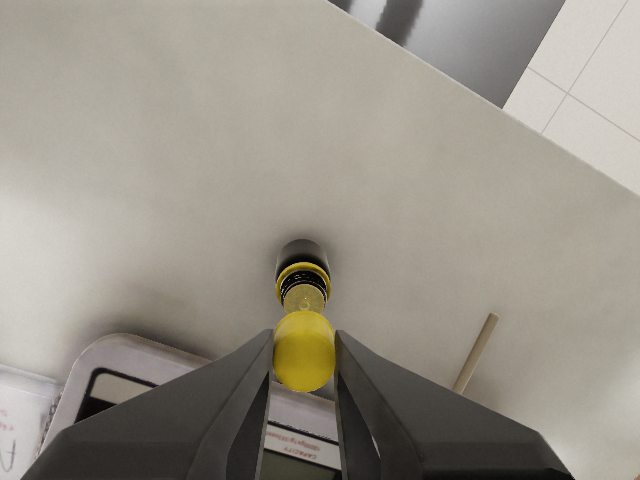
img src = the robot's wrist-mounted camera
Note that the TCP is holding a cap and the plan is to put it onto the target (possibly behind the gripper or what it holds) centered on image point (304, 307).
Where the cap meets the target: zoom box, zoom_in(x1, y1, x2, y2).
zoom_in(230, 270, 360, 400)
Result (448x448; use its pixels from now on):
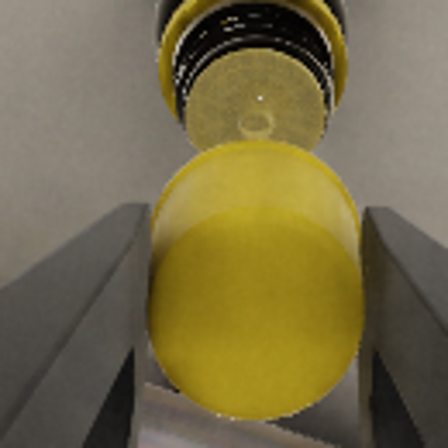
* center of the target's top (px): (256, 129)
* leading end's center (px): (254, 243)
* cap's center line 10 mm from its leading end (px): (255, 279)
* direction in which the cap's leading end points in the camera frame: [-0.05, -0.05, 1.00]
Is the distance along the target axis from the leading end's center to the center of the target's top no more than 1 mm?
no
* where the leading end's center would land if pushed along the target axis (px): (252, 189)
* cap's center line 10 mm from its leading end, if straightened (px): (257, 303)
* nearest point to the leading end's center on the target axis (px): (258, 178)
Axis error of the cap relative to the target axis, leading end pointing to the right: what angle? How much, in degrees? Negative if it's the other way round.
0.4
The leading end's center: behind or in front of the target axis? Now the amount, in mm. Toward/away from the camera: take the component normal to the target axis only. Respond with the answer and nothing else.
7 mm behind
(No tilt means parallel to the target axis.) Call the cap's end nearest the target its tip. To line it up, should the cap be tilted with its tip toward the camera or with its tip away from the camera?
Tilt it 13.7° with its tip toward the camera.
